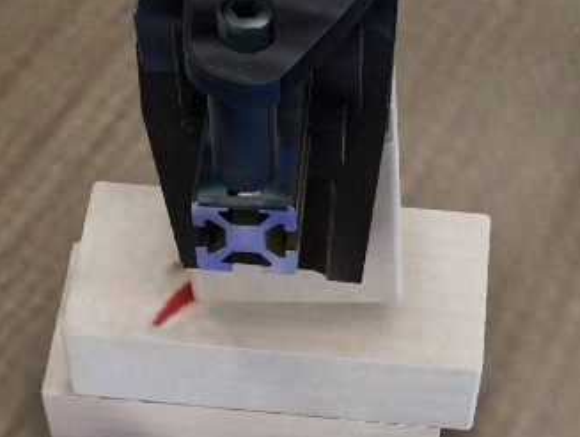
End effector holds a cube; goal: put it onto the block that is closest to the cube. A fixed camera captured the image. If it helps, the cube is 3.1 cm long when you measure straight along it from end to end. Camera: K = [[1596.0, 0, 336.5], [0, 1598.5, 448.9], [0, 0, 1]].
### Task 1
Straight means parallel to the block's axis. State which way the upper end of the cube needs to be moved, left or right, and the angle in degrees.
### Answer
Right, 4.9 degrees
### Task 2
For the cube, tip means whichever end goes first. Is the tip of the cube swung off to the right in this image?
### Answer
Yes.
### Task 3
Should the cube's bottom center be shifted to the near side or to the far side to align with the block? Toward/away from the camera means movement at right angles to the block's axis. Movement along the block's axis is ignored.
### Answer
near side
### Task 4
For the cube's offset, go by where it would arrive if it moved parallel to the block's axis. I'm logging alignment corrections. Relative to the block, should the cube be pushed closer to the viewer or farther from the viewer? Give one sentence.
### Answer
It should be pushed closer to the viewer.
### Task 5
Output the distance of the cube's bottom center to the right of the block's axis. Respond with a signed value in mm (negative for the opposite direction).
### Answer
2.7
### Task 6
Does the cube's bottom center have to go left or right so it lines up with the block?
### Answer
left
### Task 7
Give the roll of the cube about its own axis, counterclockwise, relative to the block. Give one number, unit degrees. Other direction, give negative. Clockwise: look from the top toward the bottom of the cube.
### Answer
2.9
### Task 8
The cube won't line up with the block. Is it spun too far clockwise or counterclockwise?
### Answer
It's spun 2.9° too far counterclockwise.
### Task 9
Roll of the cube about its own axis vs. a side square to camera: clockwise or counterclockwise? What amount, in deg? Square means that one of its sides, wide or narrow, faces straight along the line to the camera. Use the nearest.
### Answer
8.4° clockwise
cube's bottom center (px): x=299, y=226
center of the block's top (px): x=280, y=270
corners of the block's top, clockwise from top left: x=93, y=177, x=492, y=212, x=483, y=371, x=56, y=332
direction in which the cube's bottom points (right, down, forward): [0.06, 0.55, 0.84]
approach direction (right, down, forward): [-0.03, 0.54, 0.84]
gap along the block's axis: 3.5 mm
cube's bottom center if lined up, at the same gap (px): x=280, y=254
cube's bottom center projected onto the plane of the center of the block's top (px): x=299, y=242
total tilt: 5.0°
